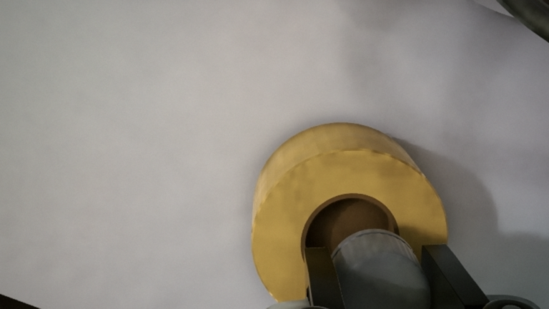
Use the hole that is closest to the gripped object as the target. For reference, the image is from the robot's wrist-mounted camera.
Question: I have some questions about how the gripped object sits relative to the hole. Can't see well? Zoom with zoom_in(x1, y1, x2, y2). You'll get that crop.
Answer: zoom_in(240, 79, 470, 309)
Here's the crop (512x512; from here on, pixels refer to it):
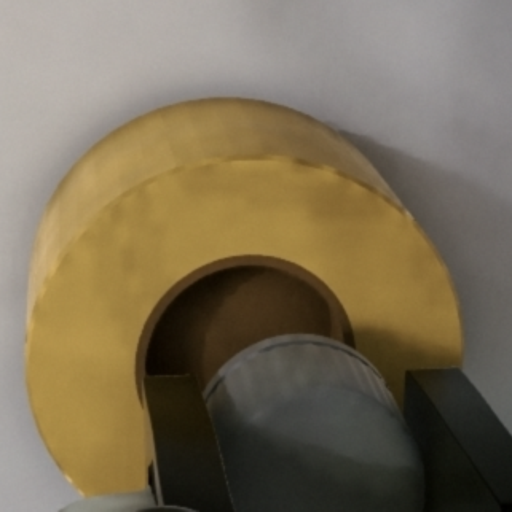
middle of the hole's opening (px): (245, 365)
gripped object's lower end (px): (294, 439)
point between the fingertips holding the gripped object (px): (296, 441)
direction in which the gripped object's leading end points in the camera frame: [0.00, -0.24, 0.97]
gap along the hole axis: 15 mm
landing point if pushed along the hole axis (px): (275, 386)
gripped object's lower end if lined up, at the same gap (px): (261, 417)
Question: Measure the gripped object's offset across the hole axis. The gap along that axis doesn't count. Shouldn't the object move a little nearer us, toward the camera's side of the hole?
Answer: Yes
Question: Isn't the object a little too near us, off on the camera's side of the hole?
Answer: No
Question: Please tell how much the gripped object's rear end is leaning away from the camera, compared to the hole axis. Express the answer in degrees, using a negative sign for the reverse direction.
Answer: -4
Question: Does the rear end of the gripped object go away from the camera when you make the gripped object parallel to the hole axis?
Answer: yes
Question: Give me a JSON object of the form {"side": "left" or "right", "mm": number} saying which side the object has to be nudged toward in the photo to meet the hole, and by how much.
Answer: {"side": "left", "mm": 3}
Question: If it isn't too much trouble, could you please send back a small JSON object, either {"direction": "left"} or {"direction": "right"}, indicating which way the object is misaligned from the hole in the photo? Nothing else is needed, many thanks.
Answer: {"direction": "right"}
